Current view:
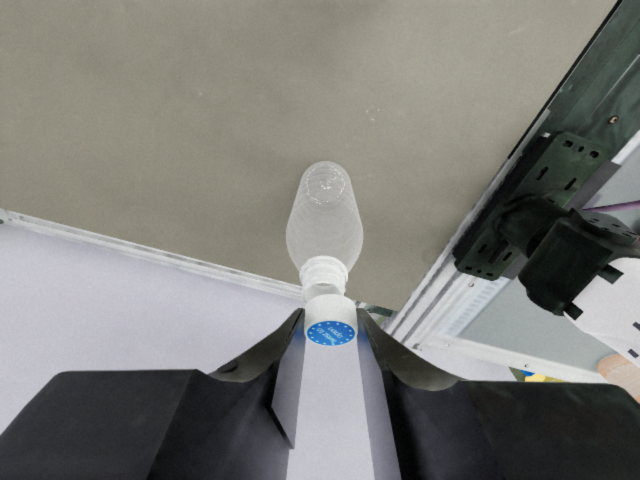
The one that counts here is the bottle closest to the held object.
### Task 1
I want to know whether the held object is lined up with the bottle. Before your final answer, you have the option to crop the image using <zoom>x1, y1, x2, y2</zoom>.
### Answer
<zoom>290, 260, 390, 360</zoom>
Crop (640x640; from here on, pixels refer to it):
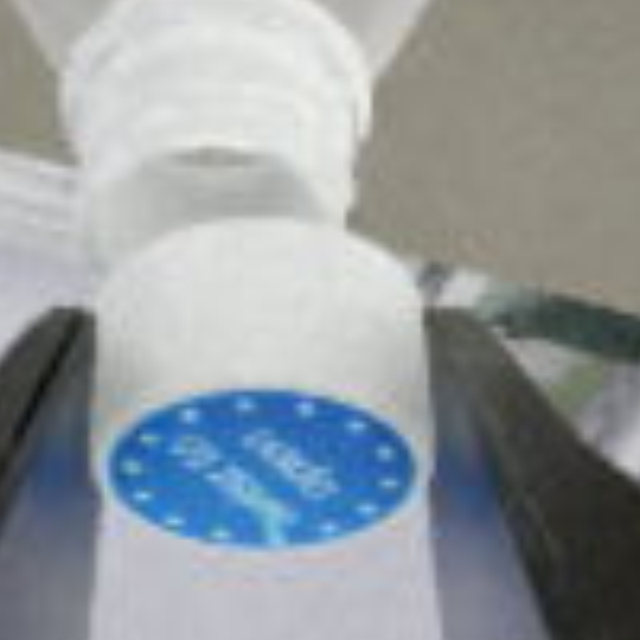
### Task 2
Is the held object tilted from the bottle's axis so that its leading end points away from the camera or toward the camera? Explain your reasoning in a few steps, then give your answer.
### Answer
If it were straight, the held object would be seen about 47° from end-on
It's seen about 56° from end-on
Its rear end leans 56 - 47 = 9° away from the camera, so its leading end points toward the camera
So: toward
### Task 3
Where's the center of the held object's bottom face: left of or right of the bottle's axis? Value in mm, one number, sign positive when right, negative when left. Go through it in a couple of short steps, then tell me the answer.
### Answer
Leading end at (259, 318), bottle at (212, 239)
Gap along the axis ≈ 4.7 mm
Pushed straight on, it lands at (259, 281)
Its miss has a component of 47.7 px right
Scale that way ≈ 10.6 px/mm
Offset = 47.7 / 10.6 = 4.5 mm
So: +4.5
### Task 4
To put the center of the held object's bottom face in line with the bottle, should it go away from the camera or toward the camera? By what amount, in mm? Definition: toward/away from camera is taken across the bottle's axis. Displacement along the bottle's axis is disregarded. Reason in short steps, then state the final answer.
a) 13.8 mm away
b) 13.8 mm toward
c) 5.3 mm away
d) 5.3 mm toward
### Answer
Leading end at (259, 318), bottle at (212, 239)
Gap along the axis ≈ 4.7 mm
Pushed straight on, it lands at (259, 281)
Its miss has a component of 40.9 px away from the camera
Scale that way ≈ 7.72 px/mm
Offset = 40.9 / 7.72 = 5.3 mm
So: d
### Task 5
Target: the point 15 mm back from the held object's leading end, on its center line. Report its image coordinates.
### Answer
(261, 469)
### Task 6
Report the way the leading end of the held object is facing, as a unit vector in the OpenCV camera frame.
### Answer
[0.02, -0.65, 0.76]
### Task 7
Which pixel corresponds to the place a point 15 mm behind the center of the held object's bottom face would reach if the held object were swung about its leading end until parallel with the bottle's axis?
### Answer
(261, 452)
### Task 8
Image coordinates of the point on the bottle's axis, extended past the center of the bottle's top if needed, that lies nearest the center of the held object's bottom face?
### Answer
(211, 276)
